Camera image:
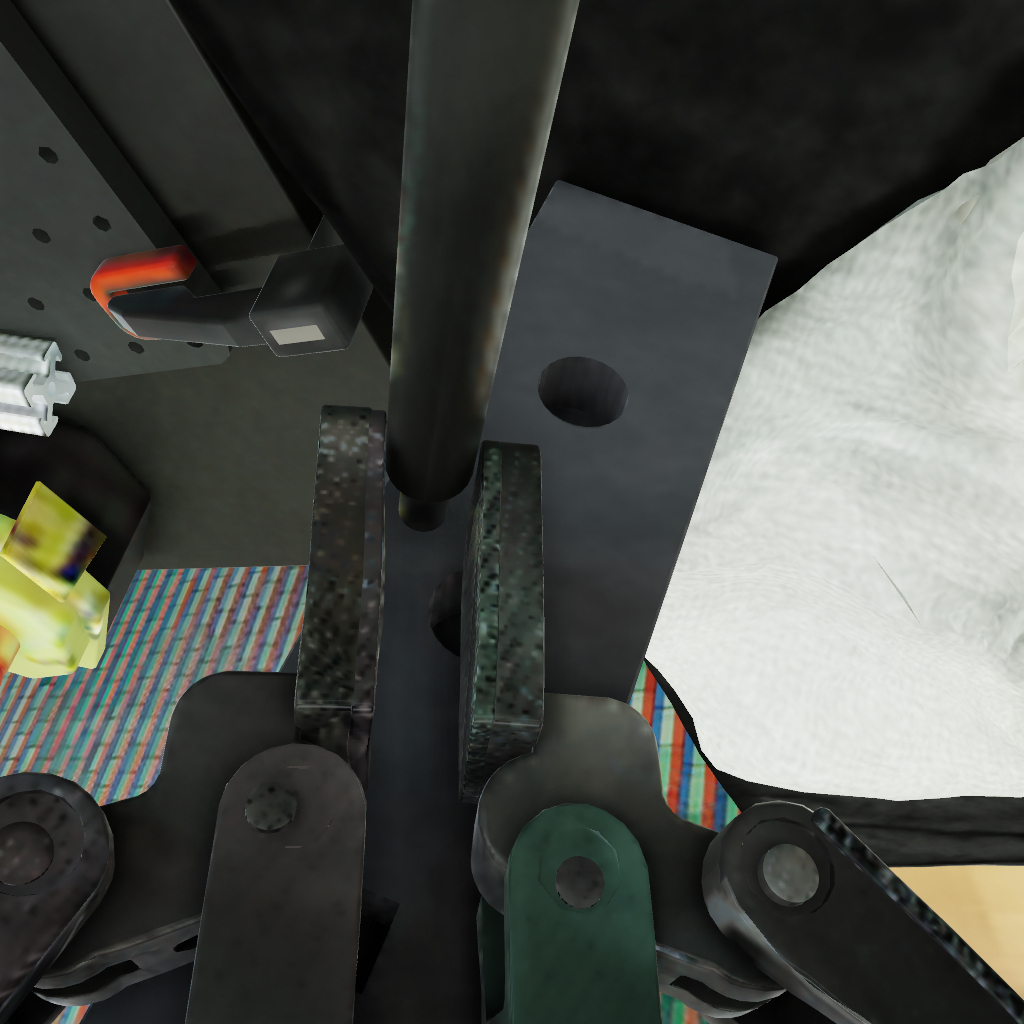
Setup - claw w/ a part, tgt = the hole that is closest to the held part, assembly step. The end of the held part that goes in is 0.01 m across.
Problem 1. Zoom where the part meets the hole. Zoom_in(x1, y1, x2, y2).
zoom_in(180, 210, 700, 730)
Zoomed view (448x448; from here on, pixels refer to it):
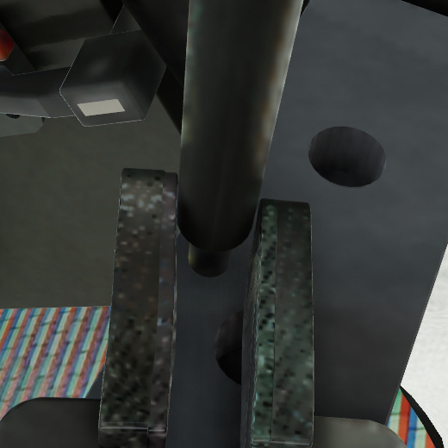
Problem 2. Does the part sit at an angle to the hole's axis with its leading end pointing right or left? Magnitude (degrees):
1.5° left
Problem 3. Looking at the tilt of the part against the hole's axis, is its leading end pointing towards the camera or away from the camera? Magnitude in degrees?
8.7° away
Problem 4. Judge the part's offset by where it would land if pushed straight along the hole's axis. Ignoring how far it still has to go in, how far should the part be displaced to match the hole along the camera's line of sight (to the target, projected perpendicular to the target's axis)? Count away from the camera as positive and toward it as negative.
-5.4 mm
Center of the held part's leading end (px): (209,258)
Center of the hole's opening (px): (260,347)
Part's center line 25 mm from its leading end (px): (222,170)
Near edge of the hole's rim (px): (254,389)
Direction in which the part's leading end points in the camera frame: [-0.14, 0.42, 0.90]
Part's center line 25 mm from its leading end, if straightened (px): (221,144)
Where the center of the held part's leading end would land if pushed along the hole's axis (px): (204,308)
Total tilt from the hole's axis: 8.9°
